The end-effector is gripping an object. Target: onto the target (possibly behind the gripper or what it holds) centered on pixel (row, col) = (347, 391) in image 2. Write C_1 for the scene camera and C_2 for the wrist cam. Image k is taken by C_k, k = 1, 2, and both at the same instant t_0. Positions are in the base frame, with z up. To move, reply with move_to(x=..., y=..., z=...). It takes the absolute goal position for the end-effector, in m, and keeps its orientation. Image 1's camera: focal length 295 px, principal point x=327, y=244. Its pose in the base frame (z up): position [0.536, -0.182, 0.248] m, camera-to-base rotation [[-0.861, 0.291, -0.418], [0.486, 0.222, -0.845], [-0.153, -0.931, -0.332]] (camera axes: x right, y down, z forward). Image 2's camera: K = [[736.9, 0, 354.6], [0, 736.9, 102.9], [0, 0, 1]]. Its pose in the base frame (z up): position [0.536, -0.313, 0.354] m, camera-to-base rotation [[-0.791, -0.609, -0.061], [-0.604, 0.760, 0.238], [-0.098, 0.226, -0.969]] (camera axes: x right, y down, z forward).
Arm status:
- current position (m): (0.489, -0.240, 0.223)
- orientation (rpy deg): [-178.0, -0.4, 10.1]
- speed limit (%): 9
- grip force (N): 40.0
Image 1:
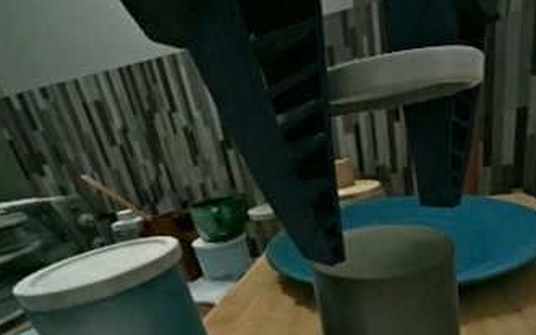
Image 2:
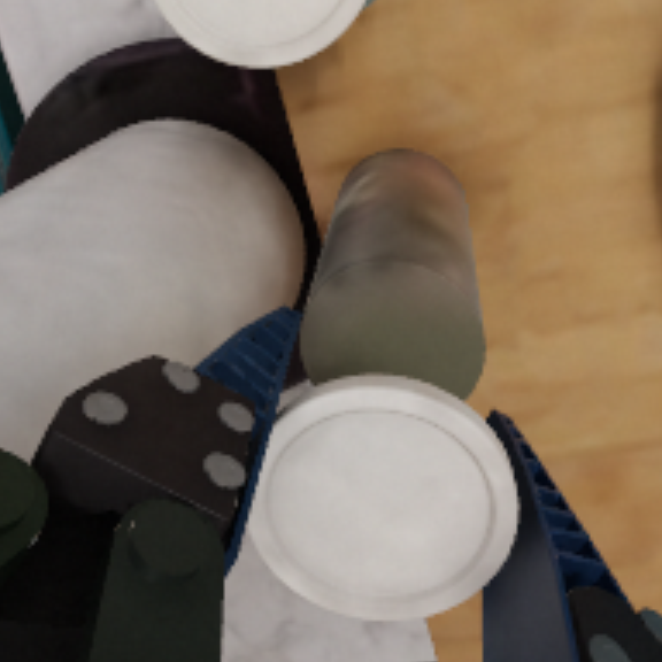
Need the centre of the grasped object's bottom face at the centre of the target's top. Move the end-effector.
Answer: move_to(x=0.491, y=-0.243, z=0.188)
